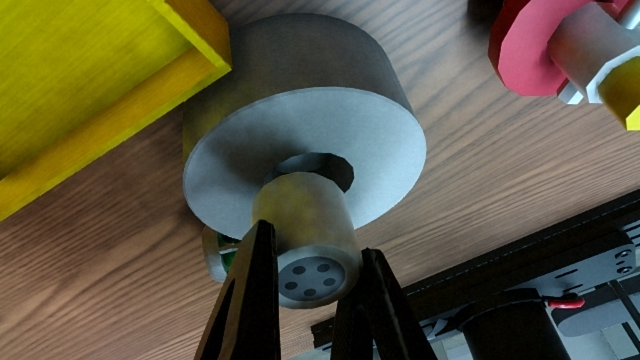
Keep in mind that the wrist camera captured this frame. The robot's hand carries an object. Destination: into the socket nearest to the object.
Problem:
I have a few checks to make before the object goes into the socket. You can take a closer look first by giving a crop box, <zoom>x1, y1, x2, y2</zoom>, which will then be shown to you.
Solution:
<zoom>140, 120, 370, 350</zoom>
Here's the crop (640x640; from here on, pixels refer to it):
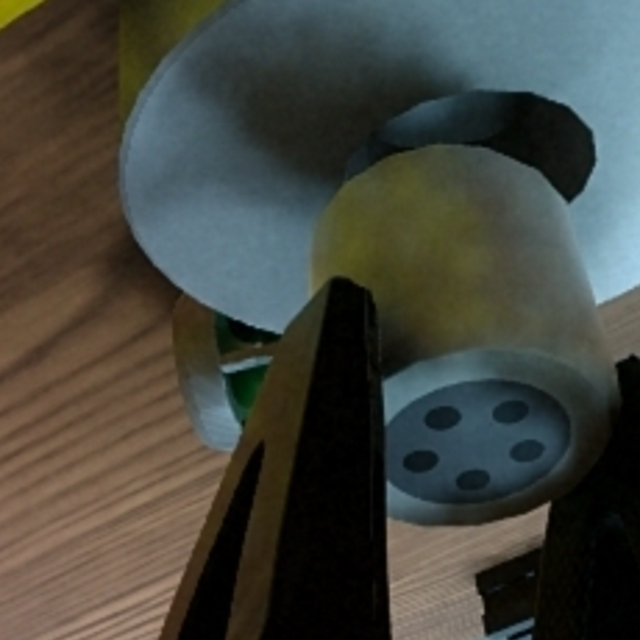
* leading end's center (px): (439, 237)
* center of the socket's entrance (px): (471, 176)
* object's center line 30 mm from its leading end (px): (475, 445)
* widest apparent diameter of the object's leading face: 250 px
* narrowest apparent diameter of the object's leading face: 183 px
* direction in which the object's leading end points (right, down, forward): [-0.15, -0.63, 0.77]
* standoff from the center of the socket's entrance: 11.0 mm
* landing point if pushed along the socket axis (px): (425, 163)
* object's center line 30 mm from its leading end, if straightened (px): (486, 479)
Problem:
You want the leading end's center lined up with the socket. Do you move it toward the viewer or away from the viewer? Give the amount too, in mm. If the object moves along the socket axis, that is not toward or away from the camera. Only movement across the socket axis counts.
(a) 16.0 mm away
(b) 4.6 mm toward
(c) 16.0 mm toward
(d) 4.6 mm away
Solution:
d
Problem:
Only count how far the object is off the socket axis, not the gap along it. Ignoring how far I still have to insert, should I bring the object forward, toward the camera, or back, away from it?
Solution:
I should bring it back.
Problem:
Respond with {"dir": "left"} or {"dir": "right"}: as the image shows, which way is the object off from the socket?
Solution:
{"dir": "left"}
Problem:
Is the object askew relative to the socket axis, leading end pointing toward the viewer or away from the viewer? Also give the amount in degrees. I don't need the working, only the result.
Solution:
away, 13.2°
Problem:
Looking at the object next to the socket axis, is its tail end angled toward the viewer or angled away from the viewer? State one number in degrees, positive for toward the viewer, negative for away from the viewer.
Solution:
13.2
